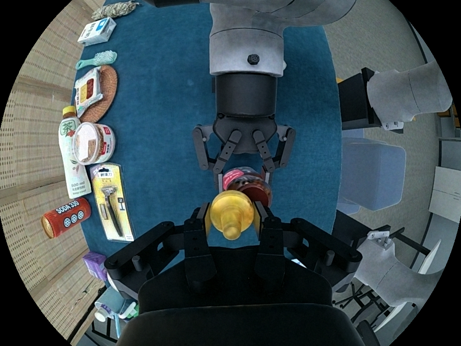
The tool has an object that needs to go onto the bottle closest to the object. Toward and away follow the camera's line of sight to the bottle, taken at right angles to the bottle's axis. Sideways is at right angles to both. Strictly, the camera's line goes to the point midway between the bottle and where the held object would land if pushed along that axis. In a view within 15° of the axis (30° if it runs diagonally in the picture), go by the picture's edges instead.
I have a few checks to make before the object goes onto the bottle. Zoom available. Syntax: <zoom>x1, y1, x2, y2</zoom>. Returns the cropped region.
<zoom>160, 150, 290, 280</zoom>
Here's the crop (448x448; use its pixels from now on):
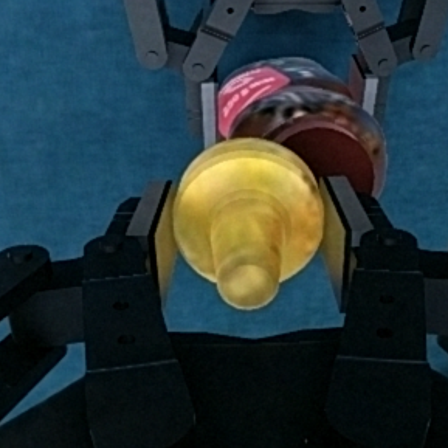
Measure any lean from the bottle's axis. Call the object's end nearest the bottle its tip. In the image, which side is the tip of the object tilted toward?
Right
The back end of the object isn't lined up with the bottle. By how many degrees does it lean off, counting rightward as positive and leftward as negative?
-3.1°
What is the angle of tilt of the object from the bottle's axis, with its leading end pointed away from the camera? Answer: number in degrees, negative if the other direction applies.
+1.4
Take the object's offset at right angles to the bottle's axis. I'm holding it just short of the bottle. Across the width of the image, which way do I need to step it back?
To the right.
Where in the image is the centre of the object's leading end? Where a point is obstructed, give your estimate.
(247, 205)
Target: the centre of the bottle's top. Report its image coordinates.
(318, 183)
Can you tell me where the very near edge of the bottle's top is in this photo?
(300, 131)
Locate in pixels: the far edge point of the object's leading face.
(271, 265)
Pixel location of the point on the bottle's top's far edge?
(335, 231)
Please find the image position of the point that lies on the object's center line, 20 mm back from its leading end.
(248, 233)
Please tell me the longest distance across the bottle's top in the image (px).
115
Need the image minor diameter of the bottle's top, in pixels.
104
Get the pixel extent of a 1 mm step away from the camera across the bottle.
2.9
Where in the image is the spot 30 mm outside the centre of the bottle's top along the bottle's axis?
(339, 219)
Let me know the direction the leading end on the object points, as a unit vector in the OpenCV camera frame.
[0.00, -0.14, 0.99]
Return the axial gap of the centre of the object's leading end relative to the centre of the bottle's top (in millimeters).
12
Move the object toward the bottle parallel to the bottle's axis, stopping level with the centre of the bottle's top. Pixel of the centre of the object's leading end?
(245, 191)
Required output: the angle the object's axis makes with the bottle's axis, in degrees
3.4
